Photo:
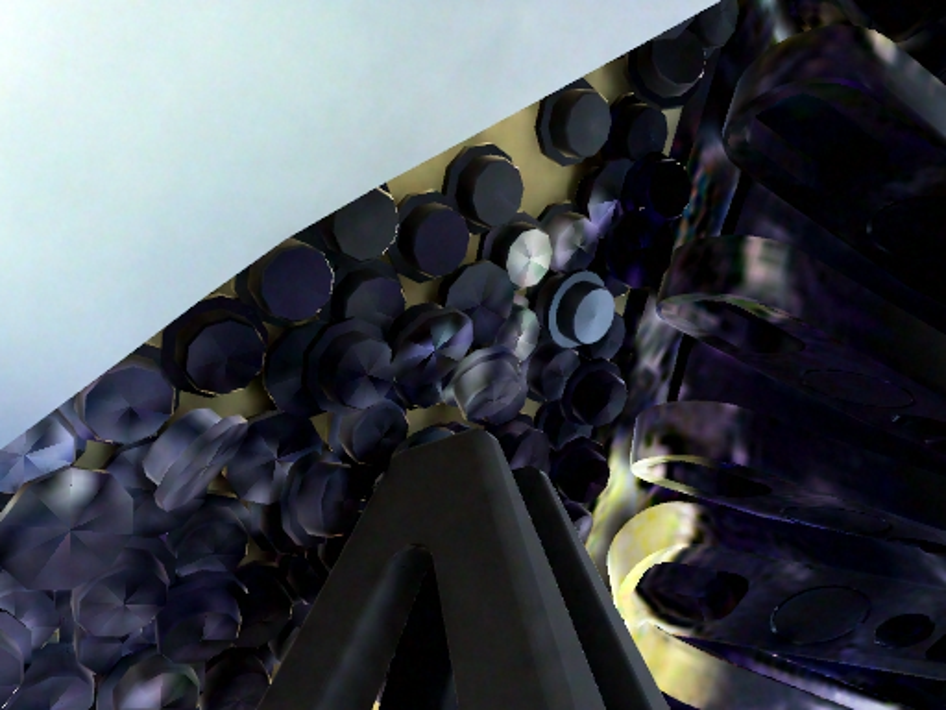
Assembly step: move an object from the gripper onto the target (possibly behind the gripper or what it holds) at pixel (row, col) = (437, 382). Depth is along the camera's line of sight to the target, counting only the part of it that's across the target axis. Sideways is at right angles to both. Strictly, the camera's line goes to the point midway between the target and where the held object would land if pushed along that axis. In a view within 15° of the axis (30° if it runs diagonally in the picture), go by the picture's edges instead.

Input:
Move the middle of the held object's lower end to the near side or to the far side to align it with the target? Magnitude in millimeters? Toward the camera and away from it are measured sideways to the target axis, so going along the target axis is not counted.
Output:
near side, 4 mm
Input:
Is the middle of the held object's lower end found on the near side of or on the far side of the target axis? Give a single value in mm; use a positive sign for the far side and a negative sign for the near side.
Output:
4
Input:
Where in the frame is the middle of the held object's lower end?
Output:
[423, 469]
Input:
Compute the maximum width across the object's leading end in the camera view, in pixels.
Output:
94 px
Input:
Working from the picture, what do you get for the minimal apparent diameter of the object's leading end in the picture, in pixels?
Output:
65 px
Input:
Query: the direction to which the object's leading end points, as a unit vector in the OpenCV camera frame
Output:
[-0.58, -0.37, 0.73]
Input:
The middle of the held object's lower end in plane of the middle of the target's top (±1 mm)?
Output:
no
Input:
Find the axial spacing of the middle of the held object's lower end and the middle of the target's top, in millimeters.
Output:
7 mm
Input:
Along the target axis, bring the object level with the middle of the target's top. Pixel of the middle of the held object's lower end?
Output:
[398, 447]
